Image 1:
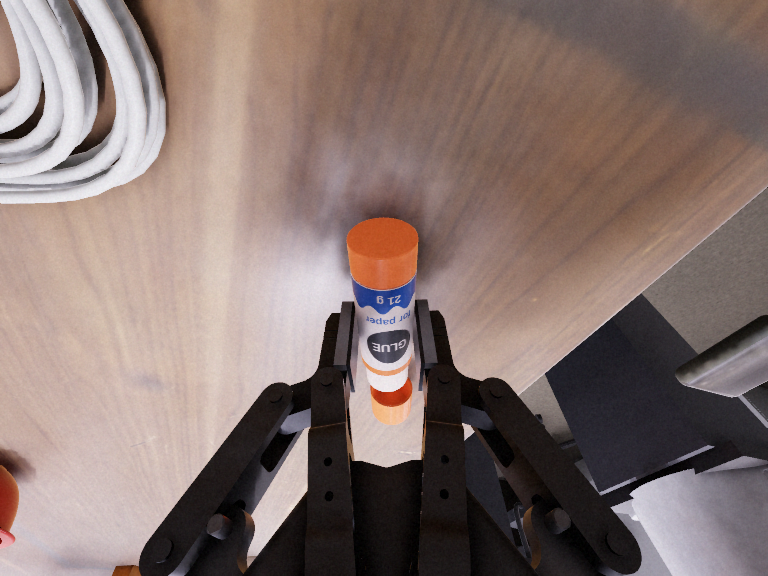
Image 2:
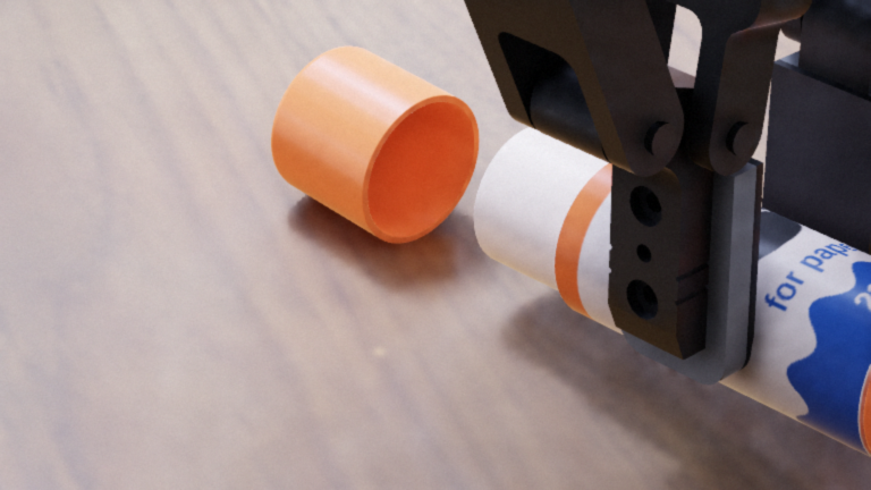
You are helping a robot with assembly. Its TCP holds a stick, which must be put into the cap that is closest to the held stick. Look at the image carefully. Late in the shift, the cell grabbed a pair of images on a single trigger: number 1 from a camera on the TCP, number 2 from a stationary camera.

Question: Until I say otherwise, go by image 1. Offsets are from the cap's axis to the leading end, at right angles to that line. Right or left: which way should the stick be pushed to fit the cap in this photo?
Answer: It should be pushed to the right.

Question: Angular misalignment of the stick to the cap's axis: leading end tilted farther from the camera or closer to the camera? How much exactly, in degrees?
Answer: 3.4° farther

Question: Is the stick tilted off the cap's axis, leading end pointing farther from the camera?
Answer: yes

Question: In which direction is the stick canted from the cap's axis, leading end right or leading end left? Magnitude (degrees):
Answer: 0.6° right

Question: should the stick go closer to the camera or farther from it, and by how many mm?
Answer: farther from the camera, 4.6 mm

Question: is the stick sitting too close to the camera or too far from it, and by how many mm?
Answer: too close to the camera, 4.6 mm
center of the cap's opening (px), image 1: (391,387)
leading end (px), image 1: (387,373)
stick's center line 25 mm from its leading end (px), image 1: (386,348)
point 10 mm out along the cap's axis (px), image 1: (391,378)
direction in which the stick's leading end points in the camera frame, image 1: [0.03, 0.72, 0.69]
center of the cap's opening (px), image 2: (421,170)
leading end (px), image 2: (525,193)
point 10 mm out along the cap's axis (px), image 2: (462,192)
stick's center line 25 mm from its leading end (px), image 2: (634,244)
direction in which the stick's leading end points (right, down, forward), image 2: [-0.70, -0.35, 0.63]
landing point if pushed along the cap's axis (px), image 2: (433,142)
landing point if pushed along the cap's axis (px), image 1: (387,393)
